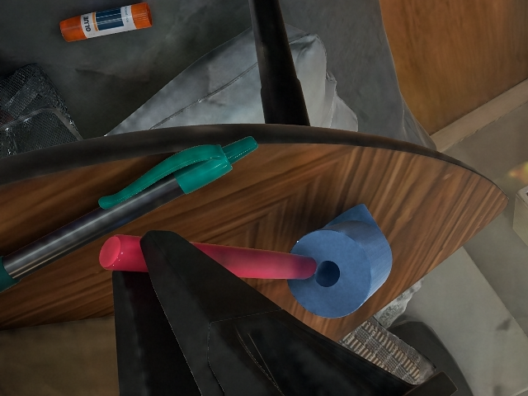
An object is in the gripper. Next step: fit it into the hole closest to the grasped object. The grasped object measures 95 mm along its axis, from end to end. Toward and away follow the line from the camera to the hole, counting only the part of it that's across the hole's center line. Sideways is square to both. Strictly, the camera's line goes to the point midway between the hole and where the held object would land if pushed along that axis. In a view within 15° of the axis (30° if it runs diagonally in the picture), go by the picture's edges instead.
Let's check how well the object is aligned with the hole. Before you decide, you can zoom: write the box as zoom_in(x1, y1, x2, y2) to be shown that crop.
zoom_in(240, 180, 370, 310)
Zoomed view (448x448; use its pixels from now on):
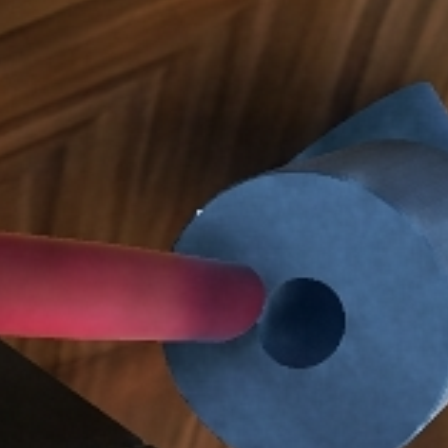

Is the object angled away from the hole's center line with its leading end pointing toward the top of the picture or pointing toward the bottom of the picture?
down

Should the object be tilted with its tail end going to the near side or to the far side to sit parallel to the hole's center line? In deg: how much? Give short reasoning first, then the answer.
Leading end at [241, 300]
30 mm back along its center line: [83, 286]
If it were straight, that would be at [143, 348]
The difference has a component of 28.3 px to the far side
At about 9.12 px/mm, that's 28.3 / 9.12 = 3.1 mm
Its tail end leans asin(3.1 / 30) = 6° that way, so its leading end points to the near side
Final answer: near side, 6 degrees

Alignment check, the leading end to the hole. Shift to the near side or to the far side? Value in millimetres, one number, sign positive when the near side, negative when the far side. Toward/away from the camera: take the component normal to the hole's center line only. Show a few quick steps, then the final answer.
Leading end at [241, 300], hole at [301, 323]
Gap along the axis ≈ 1.7 mm
Pushed straight in, it lands at [246, 297]
Its miss has a component of 35.7 px to the far side
Scale that way ≈ 8.22 px/mm
Offset = 35.7 / 8.22 = 4.3 mm
Final answer: 4.3
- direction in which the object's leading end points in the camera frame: [0.60, 0.15, 0.79]
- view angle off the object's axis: 32 degrees
